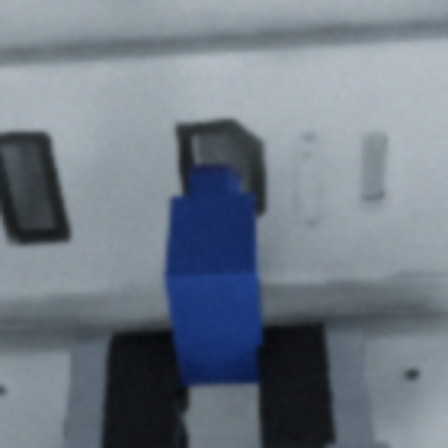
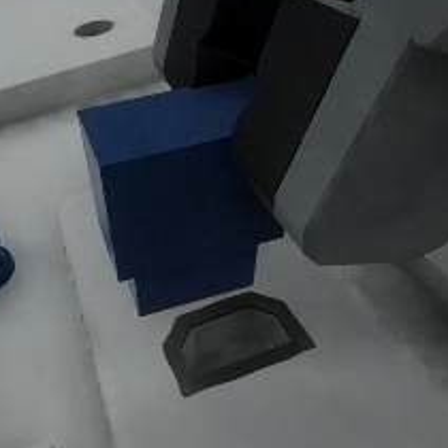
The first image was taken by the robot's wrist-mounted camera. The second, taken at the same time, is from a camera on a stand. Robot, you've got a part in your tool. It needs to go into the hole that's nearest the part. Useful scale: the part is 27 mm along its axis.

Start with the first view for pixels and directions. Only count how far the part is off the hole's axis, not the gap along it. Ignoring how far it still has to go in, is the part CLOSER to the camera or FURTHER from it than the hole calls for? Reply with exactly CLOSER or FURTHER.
CLOSER
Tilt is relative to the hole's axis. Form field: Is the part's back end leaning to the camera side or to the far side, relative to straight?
The back end leans 6° to the far side.
